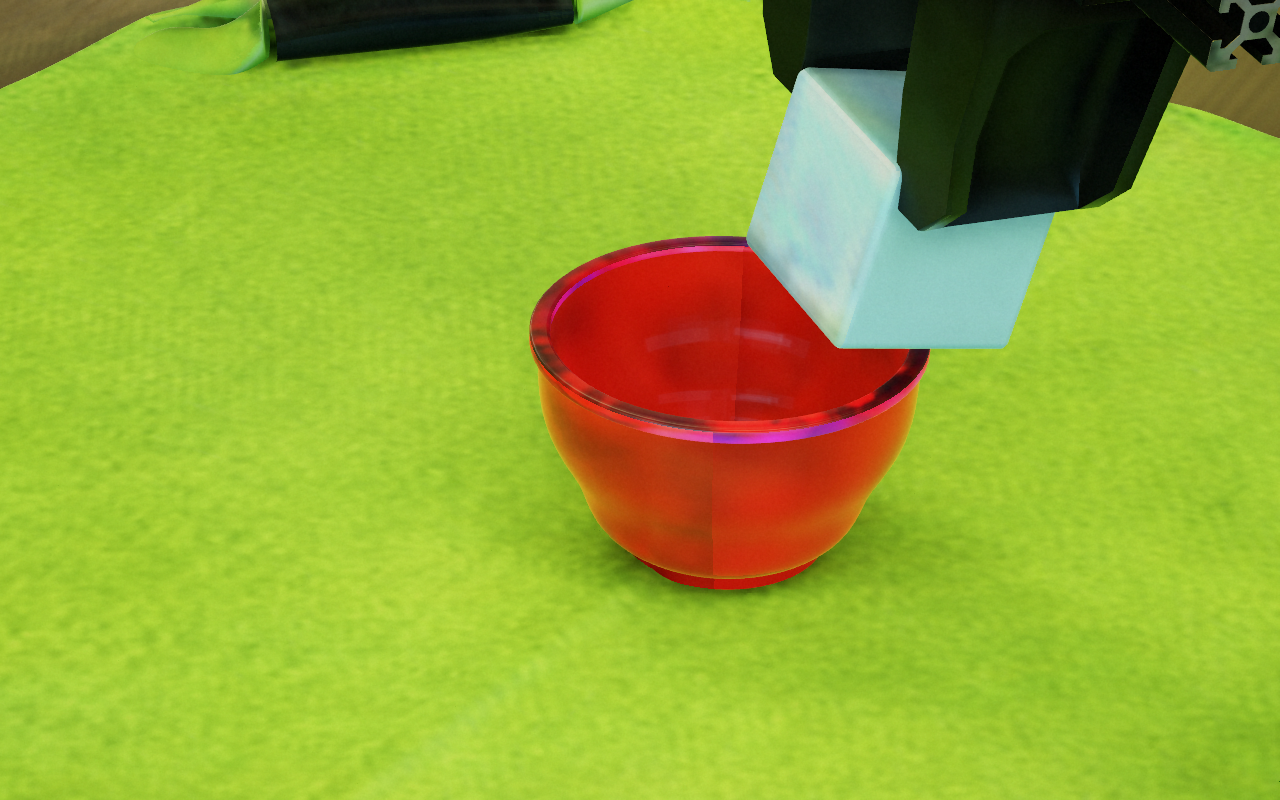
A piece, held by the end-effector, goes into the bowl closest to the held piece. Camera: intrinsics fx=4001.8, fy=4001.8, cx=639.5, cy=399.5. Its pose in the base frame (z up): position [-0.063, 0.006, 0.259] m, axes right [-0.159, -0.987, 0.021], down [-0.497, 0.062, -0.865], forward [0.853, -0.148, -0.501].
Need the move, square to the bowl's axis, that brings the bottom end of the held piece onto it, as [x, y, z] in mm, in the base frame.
[10.0, 14.7, 0.0]
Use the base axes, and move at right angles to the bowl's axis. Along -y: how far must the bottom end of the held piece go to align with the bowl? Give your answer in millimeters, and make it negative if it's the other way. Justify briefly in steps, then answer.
Move right ≈ -16.5 mm, along [-0.22, -0.98, 0.00]
Move to the far side ≈ 6.6 mm, along [0.98, -0.22, 0.00]
y: -16.5 × -0.98 + 6.6 × -0.22 = 14.7 mm
=> -14.7
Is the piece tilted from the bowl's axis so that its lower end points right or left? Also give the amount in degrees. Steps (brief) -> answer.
Lower end at (873, 297)
10 mm back along its center line: (899, 222)
If it were straight, that would be at (877, 220)
The difference has a component of 21.3 px right
At about 8.8 px/mm, that's 21.3 / 8.8 = 2.4 mm
Its rear end leans asin(2.4 / 10) = 14° that way, so its lower end points left
=> left, 14°
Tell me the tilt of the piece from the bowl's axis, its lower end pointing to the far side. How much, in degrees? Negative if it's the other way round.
-2
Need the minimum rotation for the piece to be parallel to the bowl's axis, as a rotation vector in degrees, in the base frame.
[-14, 1, 0]
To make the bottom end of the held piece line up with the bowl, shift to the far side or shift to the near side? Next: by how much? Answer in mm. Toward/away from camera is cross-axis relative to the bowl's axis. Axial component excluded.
far side, 6.6 mm
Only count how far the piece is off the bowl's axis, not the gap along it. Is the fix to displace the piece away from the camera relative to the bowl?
Yes
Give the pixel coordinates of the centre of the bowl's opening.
(729, 328)
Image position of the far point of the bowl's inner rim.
(736, 244)
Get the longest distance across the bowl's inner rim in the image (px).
360 px
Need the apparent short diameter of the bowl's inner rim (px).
174 px
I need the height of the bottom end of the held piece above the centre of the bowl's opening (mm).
8.6 mm
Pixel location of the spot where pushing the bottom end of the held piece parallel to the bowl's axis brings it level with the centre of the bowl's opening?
(869, 362)
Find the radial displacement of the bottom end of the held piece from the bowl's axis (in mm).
17.8 mm
